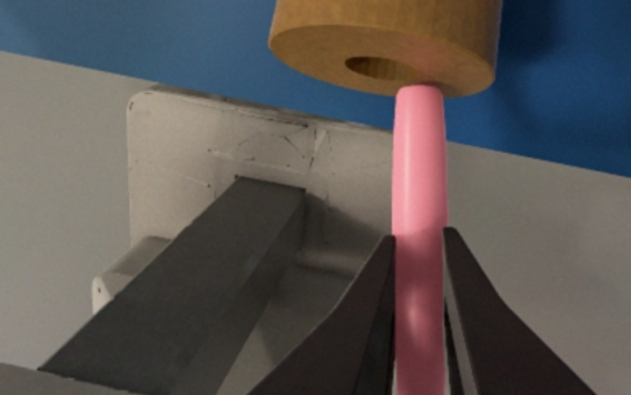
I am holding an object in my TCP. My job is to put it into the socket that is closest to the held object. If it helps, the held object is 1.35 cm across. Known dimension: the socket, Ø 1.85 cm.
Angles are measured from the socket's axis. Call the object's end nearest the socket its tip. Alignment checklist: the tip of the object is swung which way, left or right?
left
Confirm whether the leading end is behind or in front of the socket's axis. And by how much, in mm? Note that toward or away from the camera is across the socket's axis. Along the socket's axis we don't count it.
behind, 4.7 mm
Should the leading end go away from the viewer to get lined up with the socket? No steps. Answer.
no
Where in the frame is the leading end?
[419, 90]
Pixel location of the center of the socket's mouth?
[381, 69]
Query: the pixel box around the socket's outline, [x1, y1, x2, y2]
[344, 56, 419, 80]
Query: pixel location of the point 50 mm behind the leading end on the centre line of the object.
[420, 301]
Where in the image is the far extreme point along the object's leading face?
[417, 95]
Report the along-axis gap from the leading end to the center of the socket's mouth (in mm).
2.7 mm
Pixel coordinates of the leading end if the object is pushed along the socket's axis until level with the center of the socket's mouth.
[420, 80]
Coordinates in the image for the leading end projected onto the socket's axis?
[380, 79]
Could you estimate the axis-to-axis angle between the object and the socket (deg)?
8.0°
